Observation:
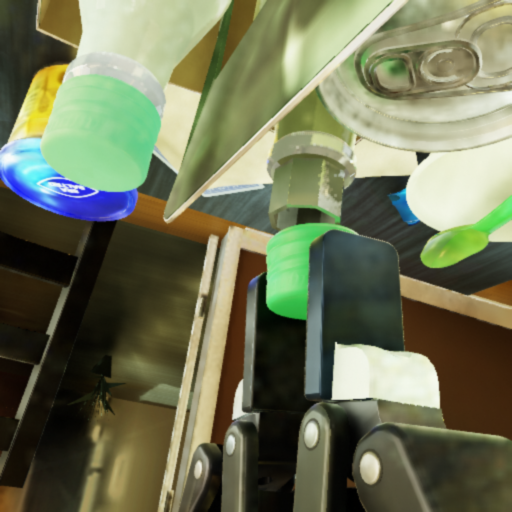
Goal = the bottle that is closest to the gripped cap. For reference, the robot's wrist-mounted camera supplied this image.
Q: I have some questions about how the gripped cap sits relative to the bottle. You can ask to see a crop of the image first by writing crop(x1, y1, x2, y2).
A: crop(260, 150, 430, 320)
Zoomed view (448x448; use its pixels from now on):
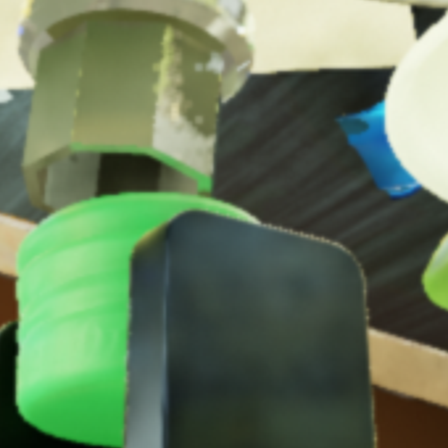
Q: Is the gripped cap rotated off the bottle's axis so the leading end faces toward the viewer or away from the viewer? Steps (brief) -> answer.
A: Leading end at [146, 241]
10 mm back along its center line: [148, 336]
If it were straight, that would be at [137, 333]
The difference has a component of 1.7 px away from the viewer
At about 3.91 px/mm, that's 1.7 / 3.91 = 0.4 mm
Its tail end leans asin(0.4 / 10) = 2° that way, so its leading end points toward the viewer
=> toward
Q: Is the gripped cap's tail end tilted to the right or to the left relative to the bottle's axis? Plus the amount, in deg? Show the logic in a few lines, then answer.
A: Leading end at [146, 241]
10 mm back along its center line: [148, 336]
If it were straight, that would be at [137, 333]
The difference has a component of 11.8 px to the right
At about 10.4 px/mm, that's 11.8 / 10.4 = 1.1 mm
Its tail end leans asin(1.1 / 10) = 6° that way, so its leading end points to the left
=> right, 6°
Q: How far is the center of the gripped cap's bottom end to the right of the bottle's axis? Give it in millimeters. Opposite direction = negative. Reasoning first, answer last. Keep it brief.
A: Leading end at [146, 241], bottle at [117, 192]
Gap along the axis ≈ 6.6 mm
Pushed straight on, it lands at [153, 183]
Its miss has a component of 34.0 px to the right
Scale that way ≈ 9.81 px/mm
Offset = 34.0 / 9.81 = 3.5 mm
=> 3.5
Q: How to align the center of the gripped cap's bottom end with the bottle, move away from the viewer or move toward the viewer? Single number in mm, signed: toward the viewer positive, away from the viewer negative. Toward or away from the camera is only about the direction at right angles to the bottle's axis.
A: -2.7
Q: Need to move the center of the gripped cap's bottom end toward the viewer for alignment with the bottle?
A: no
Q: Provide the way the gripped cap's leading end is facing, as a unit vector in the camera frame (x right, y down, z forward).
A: [0.03, -0.93, 0.37]
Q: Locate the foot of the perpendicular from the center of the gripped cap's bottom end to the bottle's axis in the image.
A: [111, 249]
